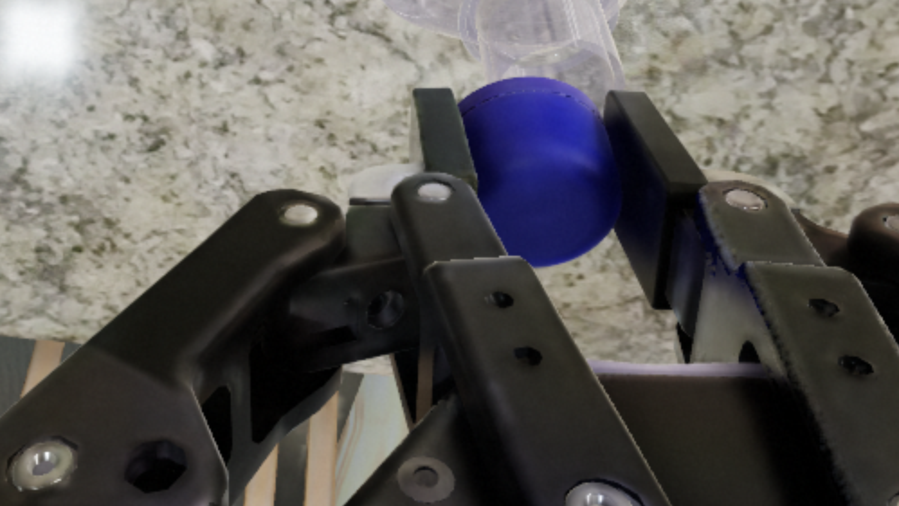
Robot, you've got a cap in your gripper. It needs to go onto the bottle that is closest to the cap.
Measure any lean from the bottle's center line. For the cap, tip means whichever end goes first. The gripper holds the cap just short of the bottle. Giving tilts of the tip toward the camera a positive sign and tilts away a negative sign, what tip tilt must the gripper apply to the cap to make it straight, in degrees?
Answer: +5°
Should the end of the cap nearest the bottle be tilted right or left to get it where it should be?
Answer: right
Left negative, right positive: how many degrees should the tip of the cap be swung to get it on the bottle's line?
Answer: 2°
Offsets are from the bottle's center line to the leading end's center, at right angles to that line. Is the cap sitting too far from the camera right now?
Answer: Yes
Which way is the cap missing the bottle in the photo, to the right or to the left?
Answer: It's missing it to the left.
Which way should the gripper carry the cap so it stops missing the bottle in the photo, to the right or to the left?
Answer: It should carry it to the right.
